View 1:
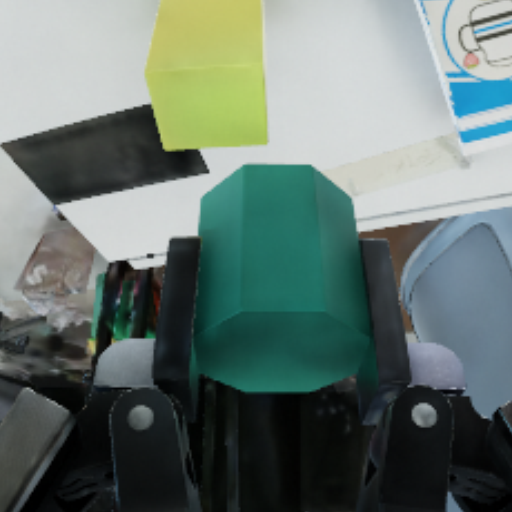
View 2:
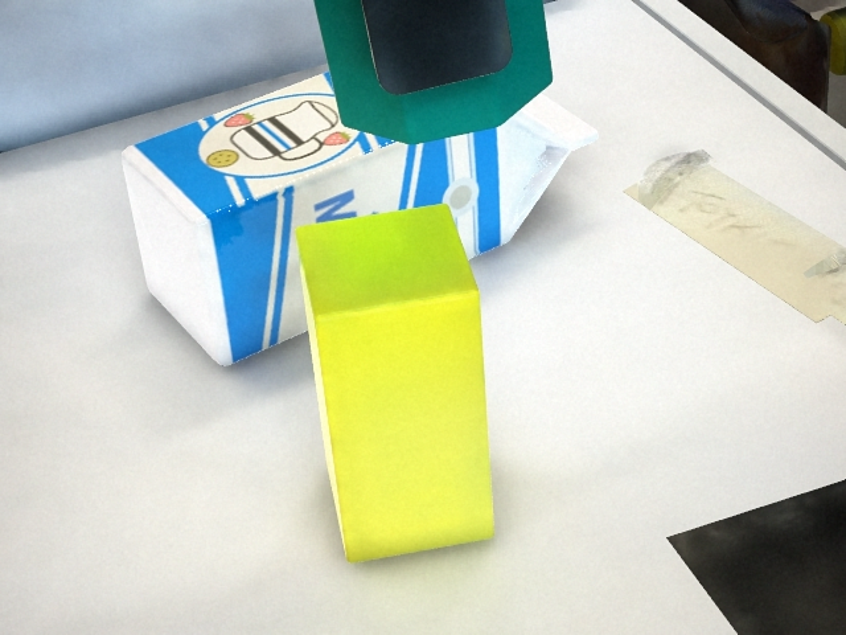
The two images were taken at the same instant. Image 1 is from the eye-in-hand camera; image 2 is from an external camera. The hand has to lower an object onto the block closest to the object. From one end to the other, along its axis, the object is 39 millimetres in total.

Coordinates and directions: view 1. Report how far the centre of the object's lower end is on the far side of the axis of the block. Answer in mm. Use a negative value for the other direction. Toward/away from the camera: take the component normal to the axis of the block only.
13.9
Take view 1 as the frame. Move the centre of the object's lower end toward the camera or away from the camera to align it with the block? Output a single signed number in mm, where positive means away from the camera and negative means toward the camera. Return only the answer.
-13.9
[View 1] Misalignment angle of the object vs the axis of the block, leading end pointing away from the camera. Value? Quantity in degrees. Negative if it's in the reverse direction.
5
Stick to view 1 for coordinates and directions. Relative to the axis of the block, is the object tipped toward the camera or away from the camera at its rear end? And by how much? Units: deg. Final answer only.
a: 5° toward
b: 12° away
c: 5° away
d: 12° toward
a
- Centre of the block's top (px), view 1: (209, 111)
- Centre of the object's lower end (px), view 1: (276, 217)
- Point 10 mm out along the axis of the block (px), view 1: (207, 138)
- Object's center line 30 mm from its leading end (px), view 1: (279, 320)
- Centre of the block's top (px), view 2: (383, 257)
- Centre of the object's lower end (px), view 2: (442, 84)
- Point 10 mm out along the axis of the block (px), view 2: (379, 210)
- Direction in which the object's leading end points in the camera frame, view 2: [0.16, 0.78, 0.61]
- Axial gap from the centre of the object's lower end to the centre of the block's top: 23.8 mm
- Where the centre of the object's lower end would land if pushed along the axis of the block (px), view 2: (450, 195)
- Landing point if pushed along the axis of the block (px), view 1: (274, 148)
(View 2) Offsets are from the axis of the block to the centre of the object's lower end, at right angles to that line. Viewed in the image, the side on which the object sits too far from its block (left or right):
Right
